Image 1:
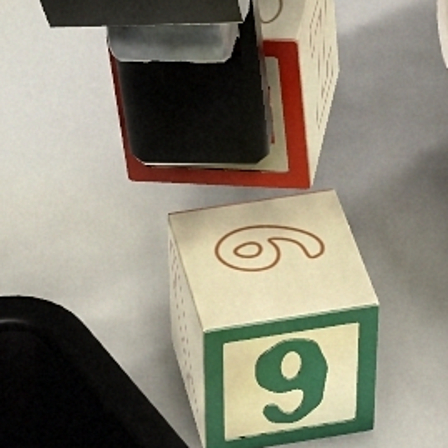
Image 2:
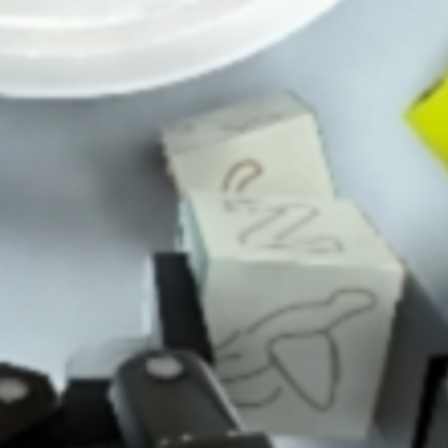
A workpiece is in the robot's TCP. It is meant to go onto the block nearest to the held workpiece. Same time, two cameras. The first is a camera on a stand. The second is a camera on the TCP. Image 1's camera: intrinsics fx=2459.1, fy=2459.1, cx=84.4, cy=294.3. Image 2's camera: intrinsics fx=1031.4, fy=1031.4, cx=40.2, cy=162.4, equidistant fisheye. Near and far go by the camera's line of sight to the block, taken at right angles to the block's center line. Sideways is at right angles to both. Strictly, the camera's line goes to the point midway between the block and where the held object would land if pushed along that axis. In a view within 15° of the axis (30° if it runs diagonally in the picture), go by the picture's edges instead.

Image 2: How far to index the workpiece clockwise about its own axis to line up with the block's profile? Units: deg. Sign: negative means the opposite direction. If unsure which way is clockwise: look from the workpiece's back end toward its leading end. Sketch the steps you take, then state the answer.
Across its leading end, its midline runs from [172, 269] to [341, 279]
Matched to the block, that would run from [175, 300] to [341, 249]
So it's rolled about 22° clockwise
=> -22

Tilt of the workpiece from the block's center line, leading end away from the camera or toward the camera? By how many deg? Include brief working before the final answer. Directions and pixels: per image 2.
Leading end at [258, 275]
20 mm back along its center line: [280, 325]
If it were straight, that would be at [278, 316]
The difference has a component of 9.2 px away from the camera
At about 5.8 px/mm, that's 9.2 / 5.8 = 1.6 mm
Its back end leans asin(1.6 / 20) = 5° that way, so its leading end points toward the camera
=> Toward, 5 degrees

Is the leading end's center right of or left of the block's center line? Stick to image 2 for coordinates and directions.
Left

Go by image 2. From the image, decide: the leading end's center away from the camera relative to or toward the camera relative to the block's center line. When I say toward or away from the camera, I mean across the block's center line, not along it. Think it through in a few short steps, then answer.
Image 2: leading end at [258, 275], block at [261, 204]
Image 1: leading end at [235, 124], block at [270, 257]
Let g be the gap along the axis, d the offset away from image 2's camera, and s the offset to the right in image 2
s ≈ -6.6 mm
In image 2 it looks 10.2 mm out along the axis: 0.3 g + 0.95 d + 0.05 s = 10.2
In image 1 it looks 21.5 mm out along the axis: 0.75 g - 0.29 d - 0.6 s = 21.5
Solving: g = 24.7 mm, d = 3.3 mm
=> Away
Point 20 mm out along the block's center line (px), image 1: [271, 165]
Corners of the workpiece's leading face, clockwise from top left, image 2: [182, 188], [356, 201], [327, 354], [162, 345]
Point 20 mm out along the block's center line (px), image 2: [279, 233]
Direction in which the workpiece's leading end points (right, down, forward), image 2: [0.02, -0.30, 0.95]
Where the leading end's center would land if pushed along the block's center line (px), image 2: [239, 234]
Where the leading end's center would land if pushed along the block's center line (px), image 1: [236, 238]

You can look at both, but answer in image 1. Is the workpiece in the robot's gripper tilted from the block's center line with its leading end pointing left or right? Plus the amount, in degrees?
Right, 5 degrees

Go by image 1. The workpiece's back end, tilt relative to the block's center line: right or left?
Left

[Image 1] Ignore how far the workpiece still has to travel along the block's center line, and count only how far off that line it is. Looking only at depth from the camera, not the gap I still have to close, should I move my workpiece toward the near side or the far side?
Toward the near side.
